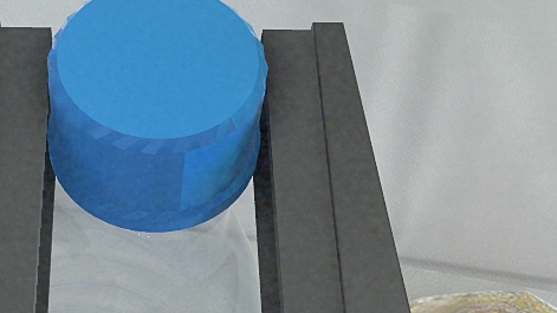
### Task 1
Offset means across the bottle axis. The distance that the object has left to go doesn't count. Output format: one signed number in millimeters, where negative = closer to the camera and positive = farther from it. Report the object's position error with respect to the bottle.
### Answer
1

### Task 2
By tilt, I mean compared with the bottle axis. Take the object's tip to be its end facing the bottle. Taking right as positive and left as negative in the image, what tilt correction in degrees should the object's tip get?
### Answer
-7°

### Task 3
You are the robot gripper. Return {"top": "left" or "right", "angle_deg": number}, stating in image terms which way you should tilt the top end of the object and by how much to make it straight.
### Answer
{"top": "right", "angle_deg": 7}

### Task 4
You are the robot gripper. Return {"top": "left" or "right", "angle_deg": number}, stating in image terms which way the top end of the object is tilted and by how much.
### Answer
{"top": "left", "angle_deg": 7}

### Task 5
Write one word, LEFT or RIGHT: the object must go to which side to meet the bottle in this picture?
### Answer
RIGHT

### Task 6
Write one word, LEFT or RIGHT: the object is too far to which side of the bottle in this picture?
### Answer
LEFT
